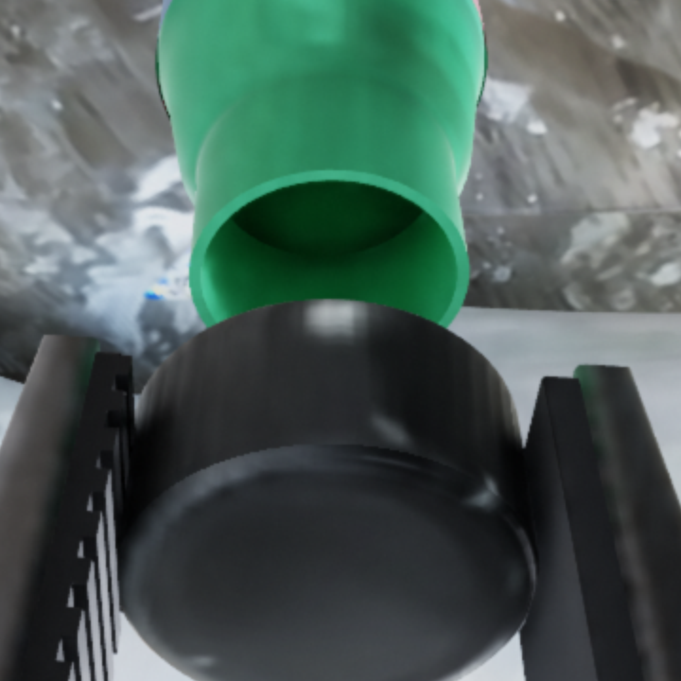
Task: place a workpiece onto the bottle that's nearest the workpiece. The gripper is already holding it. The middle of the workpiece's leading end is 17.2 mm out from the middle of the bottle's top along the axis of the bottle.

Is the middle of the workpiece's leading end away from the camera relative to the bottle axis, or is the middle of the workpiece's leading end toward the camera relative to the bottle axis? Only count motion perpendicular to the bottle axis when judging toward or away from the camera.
Away

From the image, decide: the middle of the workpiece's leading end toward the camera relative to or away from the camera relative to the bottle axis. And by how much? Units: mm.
Away, 5 mm

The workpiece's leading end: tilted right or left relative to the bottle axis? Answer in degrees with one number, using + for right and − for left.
1

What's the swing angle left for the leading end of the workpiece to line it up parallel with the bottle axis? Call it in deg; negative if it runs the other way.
1

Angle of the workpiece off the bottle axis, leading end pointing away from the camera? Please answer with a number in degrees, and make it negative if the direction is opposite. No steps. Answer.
3

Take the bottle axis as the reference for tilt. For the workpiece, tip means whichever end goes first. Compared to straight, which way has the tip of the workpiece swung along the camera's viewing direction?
Away from the camera

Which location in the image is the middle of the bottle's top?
(329,281)

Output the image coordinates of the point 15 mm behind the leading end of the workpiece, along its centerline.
(326,575)

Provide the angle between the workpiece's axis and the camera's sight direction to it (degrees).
47 degrees

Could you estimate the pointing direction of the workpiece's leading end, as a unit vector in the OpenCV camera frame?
[0.00, -0.65, 0.76]

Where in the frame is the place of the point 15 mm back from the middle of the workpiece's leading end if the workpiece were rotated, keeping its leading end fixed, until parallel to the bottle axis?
(329,582)
